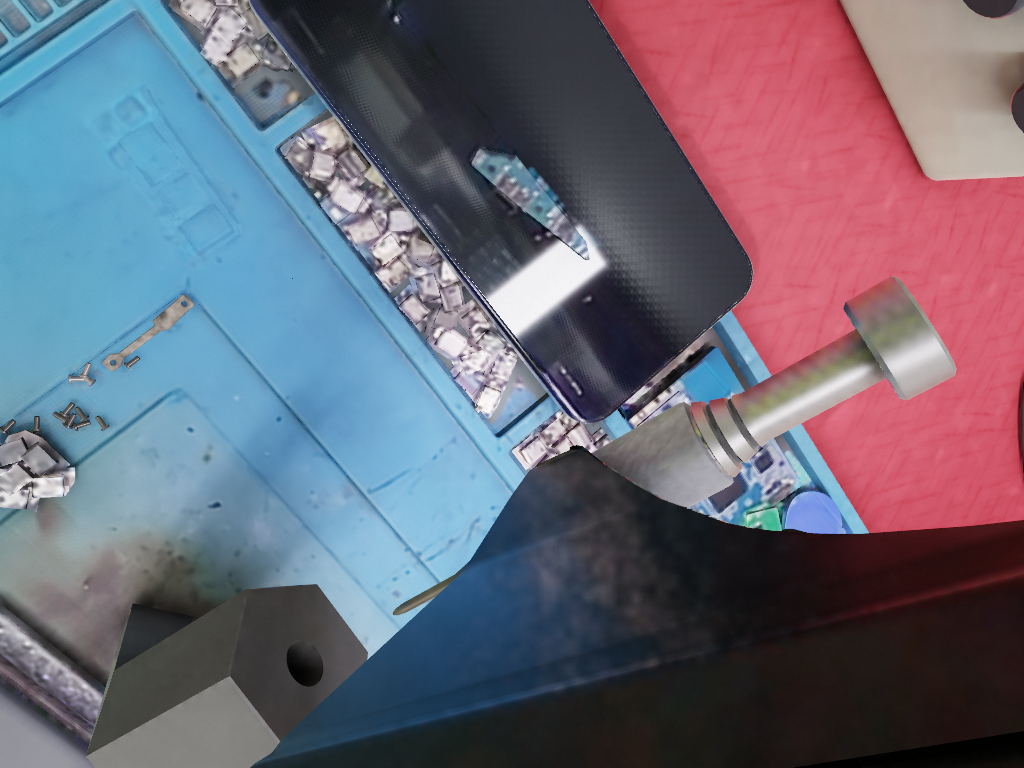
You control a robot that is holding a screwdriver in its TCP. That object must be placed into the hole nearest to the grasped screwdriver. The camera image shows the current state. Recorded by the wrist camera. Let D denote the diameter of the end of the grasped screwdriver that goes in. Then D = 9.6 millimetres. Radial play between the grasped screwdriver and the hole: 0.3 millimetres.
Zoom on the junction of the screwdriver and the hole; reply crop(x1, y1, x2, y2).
crop(220, 498, 490, 768)
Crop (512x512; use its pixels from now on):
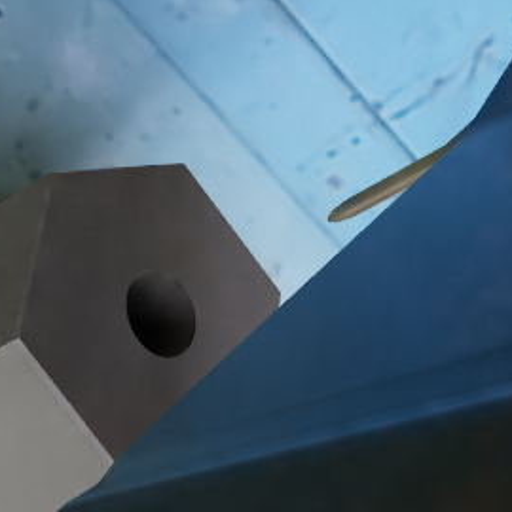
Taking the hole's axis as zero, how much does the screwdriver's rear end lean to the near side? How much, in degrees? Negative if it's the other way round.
-5
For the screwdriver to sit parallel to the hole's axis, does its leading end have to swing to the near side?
no
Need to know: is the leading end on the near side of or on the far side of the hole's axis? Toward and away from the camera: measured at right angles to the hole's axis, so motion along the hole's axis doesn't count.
near side
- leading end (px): [329, 219]
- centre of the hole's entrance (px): [161, 313]
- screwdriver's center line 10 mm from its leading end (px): [403, 179]
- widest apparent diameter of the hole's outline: 91 px
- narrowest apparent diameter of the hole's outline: 66 px
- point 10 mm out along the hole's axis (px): [221, 280]
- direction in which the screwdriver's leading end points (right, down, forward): [-0.80, 0.50, 0.33]
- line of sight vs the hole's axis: 46°
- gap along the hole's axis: 30.8 mm
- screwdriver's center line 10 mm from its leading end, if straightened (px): [399, 181]
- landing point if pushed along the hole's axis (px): [132, 326]
